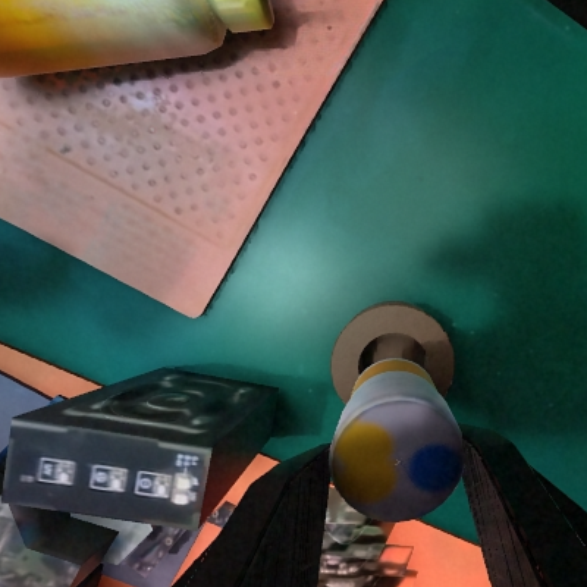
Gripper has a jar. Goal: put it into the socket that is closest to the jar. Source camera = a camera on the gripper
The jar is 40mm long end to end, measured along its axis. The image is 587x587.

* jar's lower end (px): (394, 396)
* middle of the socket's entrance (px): (393, 366)
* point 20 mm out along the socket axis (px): (393, 382)
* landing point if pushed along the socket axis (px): (393, 374)
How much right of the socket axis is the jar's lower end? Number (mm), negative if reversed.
0.0
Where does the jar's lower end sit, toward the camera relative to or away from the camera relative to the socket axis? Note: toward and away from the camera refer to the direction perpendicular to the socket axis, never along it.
away
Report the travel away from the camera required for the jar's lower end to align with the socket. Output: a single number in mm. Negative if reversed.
-3.7
